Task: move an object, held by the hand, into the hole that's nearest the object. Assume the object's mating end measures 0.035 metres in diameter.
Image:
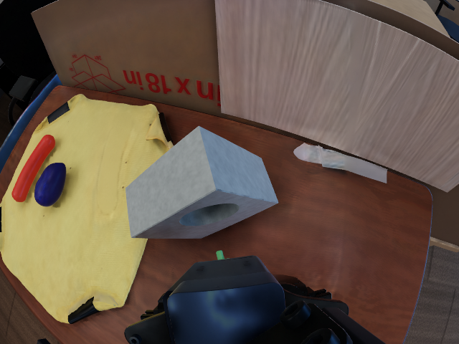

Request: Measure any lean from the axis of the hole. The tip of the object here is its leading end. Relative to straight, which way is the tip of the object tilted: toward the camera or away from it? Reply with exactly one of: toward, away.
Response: away

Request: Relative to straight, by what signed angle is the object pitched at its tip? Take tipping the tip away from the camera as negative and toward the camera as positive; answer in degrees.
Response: -6°

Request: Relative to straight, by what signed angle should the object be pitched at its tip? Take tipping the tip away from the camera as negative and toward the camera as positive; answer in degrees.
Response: +6°

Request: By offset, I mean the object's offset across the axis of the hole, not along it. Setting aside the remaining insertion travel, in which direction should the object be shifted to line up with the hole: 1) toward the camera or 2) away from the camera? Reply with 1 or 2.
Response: 1
